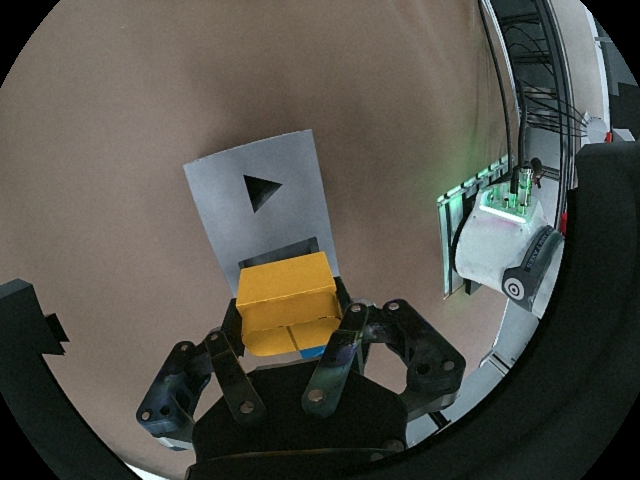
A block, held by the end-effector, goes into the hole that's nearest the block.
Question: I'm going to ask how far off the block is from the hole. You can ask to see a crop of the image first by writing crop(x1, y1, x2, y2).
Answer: crop(190, 200, 360, 370)
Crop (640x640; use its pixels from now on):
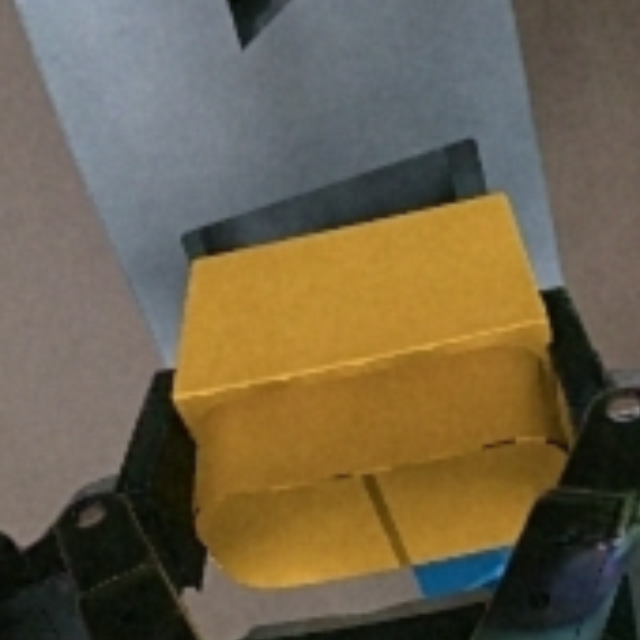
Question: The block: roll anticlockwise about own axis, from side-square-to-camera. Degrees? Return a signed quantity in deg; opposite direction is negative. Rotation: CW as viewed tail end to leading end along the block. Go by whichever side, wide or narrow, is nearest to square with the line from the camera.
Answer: +10
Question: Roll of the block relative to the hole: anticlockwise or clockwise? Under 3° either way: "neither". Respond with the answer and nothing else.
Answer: neither
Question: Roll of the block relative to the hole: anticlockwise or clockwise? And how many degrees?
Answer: 0°
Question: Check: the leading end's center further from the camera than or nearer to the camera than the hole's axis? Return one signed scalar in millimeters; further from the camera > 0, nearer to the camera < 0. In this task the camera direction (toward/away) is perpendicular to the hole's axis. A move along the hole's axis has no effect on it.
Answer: -0.5
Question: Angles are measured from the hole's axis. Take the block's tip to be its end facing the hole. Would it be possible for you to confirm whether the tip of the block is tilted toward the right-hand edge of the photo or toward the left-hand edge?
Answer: It is tilted toward the right-hand edge.
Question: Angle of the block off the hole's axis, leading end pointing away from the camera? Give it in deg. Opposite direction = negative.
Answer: -6
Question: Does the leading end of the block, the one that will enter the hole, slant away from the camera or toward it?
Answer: toward
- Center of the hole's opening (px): [349, 253]
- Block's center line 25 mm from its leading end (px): [372, 378]
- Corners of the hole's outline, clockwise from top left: [178, 235], [475, 135], [504, 267], [232, 362]
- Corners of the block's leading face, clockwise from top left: [190, 259], [505, 190], [527, 311], [241, 372]
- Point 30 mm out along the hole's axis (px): [382, 328]
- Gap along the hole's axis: 15.8 mm
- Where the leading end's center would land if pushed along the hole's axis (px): [348, 251]
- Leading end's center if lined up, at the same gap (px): [365, 290]
